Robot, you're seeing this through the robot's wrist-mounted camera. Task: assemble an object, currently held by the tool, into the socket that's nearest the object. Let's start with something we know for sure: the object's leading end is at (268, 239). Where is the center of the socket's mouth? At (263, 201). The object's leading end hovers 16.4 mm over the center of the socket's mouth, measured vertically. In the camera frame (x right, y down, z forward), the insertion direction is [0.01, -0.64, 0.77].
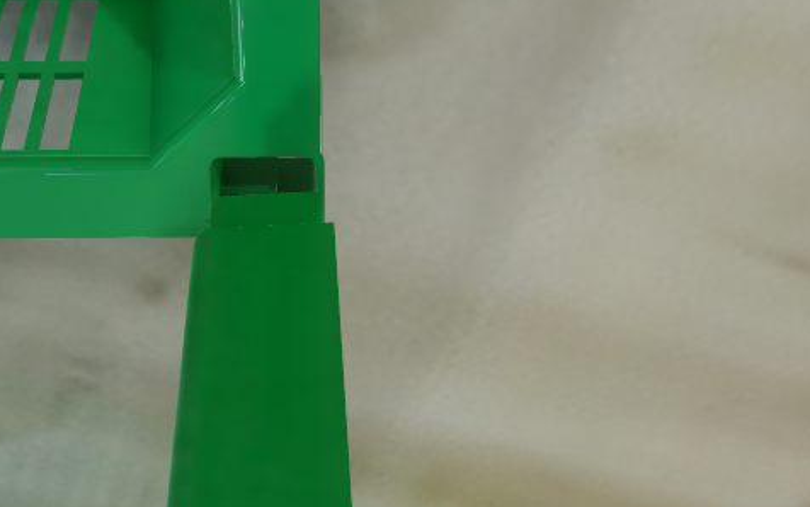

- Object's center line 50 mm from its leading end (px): (264, 483)
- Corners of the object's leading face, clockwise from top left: (208, 196), (319, 190), (324, 281), (219, 286)
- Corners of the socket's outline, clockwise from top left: (209, 158), (315, 157), (315, 243), (215, 244)
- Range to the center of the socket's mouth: 19.4 cm
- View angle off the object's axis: 33 degrees
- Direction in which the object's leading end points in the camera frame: [-0.01, -0.61, 0.80]
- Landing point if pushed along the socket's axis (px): (271, 177)

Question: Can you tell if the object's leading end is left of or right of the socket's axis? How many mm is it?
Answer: Right, 0.9 mm

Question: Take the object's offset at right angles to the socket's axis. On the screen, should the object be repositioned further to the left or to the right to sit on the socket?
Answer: It should be repositioned further to the left.

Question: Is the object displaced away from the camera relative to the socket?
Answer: No

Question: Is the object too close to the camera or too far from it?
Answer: Too close

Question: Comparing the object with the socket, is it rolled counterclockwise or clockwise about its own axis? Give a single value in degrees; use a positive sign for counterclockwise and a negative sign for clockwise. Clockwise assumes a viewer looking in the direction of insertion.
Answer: 3

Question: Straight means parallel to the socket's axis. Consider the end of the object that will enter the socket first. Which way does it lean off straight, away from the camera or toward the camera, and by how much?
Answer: Away from the camera, 3°

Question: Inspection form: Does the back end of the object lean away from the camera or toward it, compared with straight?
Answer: The back end leans 3° toward the camera.

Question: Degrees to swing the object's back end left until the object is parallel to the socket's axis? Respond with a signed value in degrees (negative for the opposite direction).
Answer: 1
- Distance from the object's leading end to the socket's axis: 4.6 mm
